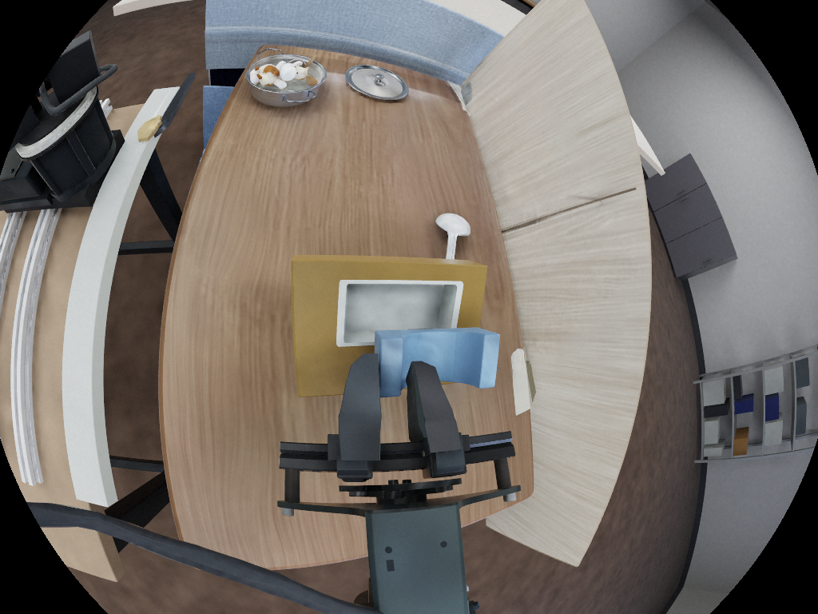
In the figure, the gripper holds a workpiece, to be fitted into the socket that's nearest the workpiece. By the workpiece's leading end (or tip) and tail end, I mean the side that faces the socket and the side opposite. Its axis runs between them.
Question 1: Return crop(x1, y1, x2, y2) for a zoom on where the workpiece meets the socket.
crop(270, 160, 540, 430)
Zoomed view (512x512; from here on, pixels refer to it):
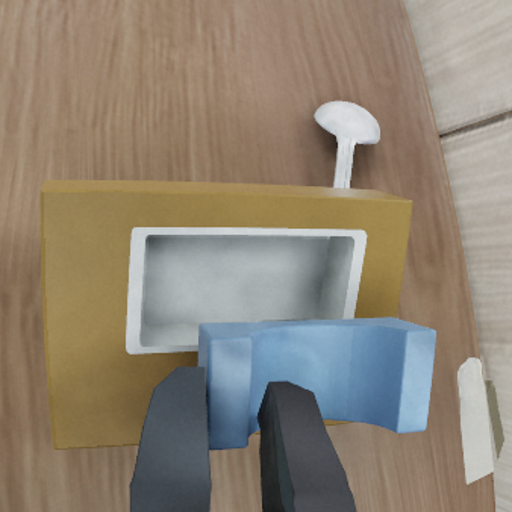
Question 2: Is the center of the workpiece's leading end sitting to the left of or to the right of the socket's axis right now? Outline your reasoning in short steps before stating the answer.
Leading end at (298, 366), socket at (251, 290)
Gap along the axis ≈ 12.5 mm
Pushed straight in, it lands at (283, 350)
Its miss has a component of 33.2 px right
Scale that way ≈ 3.01 px/mm
Offset = 33.2 / 3.01 = 11.0 mm
Answer: right
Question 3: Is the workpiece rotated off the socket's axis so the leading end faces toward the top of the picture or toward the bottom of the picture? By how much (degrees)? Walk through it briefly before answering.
Leading end at (298, 366)
30 mm back along its center line: (328, 393)
If it were straight, that would be at (340, 413)
The difference has a component of 20.4 px toward the top of the picture
At about 3.31 px/mm, that's 20.4 / 3.31 = 6.2 mm
Its tail end leans asin(6.2 / 30) = 12° that way, so its leading end points toward the bottom of the picture
Answer: 12° down
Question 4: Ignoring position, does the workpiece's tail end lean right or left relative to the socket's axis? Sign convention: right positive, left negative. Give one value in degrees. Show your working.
Leading end at (298, 366)
30 mm back along its center line: (328, 393)
If it were straight, that would be at (340, 413)
The difference has a component of 11.8 px left
At about 3.52 px/mm, that's 11.8 / 3.52 = 3.4 mm
Its tail end leans asin(3.4 / 30) = 7° that way, so its leading end points right
Answer: -7
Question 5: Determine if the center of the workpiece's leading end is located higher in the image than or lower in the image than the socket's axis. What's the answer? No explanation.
lower
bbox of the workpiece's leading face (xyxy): [195, 316, 392, 416]
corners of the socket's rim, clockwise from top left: (141, 234), (355, 236), (342, 336), (140, 347)
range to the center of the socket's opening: 17.3 cm
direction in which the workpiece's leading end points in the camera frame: [-0.21, -0.09, 0.97]
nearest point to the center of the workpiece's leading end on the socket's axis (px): (264, 303)
